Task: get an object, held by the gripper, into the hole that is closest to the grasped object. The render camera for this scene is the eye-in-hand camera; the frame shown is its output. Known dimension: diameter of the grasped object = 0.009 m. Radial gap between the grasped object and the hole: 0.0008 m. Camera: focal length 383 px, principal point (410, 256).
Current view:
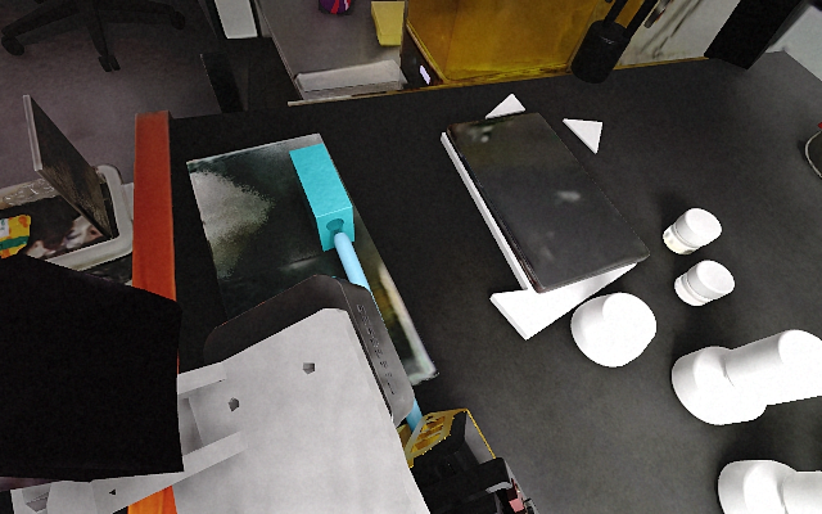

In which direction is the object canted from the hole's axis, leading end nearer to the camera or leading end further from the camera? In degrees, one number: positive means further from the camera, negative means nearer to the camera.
-7
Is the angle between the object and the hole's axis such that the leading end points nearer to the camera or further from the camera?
Nearer
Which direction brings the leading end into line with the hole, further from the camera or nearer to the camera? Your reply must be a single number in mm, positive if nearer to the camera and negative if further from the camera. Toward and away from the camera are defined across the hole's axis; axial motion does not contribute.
2.3
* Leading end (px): (339, 235)
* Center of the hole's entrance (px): (335, 224)
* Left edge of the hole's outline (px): (326, 228)
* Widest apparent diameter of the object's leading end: 14 px
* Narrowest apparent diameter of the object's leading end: 6 px
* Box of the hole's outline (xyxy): [326, 218, 344, 230]
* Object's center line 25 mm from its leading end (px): (355, 274)
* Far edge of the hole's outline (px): (337, 229)
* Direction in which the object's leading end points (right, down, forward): [-0.40, -0.86, 0.31]
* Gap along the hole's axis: 6.6 mm
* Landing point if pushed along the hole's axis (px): (335, 226)
